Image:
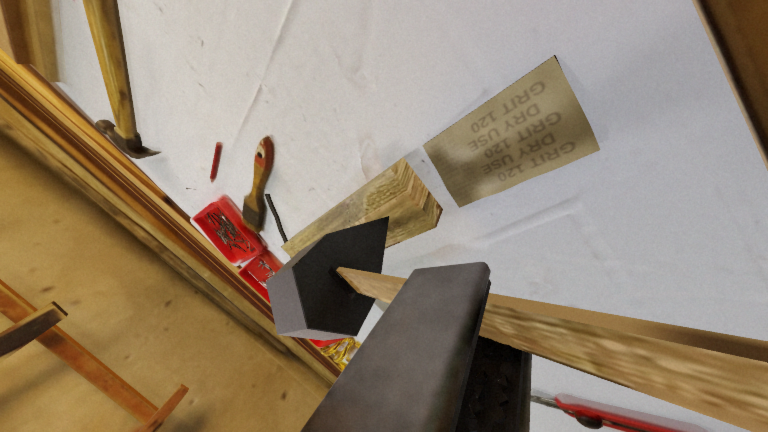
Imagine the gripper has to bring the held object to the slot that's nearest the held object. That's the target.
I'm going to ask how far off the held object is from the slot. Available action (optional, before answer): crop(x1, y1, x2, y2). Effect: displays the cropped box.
crop(330, 210, 450, 330)
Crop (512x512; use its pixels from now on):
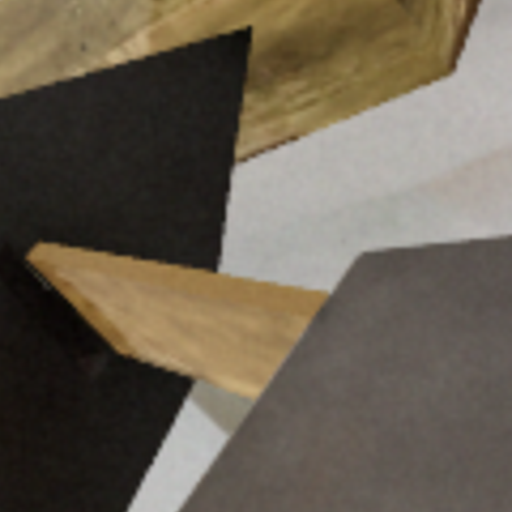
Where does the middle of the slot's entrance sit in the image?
[47, 309]
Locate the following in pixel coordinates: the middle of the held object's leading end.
[79, 298]
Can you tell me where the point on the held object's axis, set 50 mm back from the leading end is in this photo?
[270, 350]
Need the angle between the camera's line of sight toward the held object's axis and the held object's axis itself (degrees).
26°
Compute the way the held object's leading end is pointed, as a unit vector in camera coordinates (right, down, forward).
[-0.55, 0.12, 0.83]
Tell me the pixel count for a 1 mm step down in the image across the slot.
6.6
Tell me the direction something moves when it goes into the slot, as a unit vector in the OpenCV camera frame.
[-0.70, 0.39, 0.60]
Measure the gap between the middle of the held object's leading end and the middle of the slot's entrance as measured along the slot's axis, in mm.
6 mm
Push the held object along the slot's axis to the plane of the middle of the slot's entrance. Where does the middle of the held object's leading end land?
[56, 306]
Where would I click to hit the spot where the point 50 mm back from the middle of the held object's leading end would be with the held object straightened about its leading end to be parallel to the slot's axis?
[327, 205]
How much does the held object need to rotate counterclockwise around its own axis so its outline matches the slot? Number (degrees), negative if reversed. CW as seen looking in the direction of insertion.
-4
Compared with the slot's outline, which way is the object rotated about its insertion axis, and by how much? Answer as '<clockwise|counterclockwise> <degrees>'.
counterclockwise 4
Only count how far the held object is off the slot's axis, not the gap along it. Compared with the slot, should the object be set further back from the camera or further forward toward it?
Further forward
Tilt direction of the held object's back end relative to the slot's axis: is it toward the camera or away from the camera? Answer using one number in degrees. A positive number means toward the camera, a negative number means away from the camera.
17
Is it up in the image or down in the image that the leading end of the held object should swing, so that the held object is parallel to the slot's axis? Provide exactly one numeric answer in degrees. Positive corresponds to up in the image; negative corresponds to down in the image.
-15
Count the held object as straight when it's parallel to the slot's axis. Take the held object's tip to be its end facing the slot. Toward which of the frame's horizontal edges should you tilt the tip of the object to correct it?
Toward the bottom edge
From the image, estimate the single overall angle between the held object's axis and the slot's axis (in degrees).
22°
